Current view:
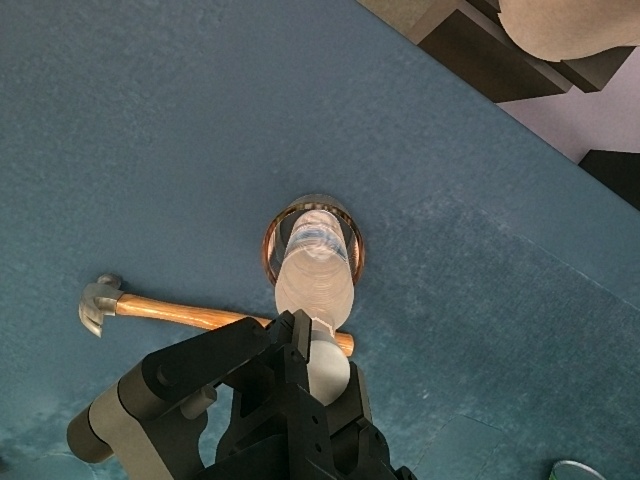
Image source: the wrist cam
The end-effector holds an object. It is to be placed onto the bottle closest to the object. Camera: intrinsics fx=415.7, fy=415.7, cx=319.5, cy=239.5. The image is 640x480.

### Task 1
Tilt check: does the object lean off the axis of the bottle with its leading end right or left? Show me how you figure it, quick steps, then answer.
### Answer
Leading end at (310, 362)
10 mm back along its center line: (314, 371)
If it were straight, that would be at (309, 374)
The difference has a component of 4.4 px right
At about 2.32 px/mm, that's 4.4 / 2.32 = 1.9 mm
Its rear end leans asin(1.9 / 10) = 11° that way, so its leading end points left
Answer: left
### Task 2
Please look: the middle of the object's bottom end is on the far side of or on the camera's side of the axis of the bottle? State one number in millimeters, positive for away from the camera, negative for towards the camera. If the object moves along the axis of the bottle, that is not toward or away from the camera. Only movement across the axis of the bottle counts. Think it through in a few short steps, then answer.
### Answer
Leading end at (310, 362), bottle at (312, 338)
Gap along the axis ≈ 34.5 mm
Pushed straight on, it lands at (312, 327)
Its miss has a component of 11.2 px towards the camera
Scale that way ≈ 1.69 px/mm
Offset = 11.2 / 1.69 = 6.6 mm
Answer: -6.6
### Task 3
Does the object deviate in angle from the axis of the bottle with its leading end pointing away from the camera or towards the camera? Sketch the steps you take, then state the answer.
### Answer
Leading end at (310, 362)
10 mm back along its center line: (314, 371)
If it were straight, that would be at (309, 374)
The difference has a component of 2.9 px towards the camera
At about 2.05 px/mm, that's 2.9 / 2.05 = 1.4 mm
Its rear end leans asin(1.4 / 10) = 8° that way, so its leading end points away from the camera
Answer: away
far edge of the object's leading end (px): (309, 393)
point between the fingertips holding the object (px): (315, 359)
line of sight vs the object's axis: 26 degrees
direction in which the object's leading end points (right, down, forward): [-0.19, -0.13, 0.97]
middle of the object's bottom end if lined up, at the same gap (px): (310, 374)
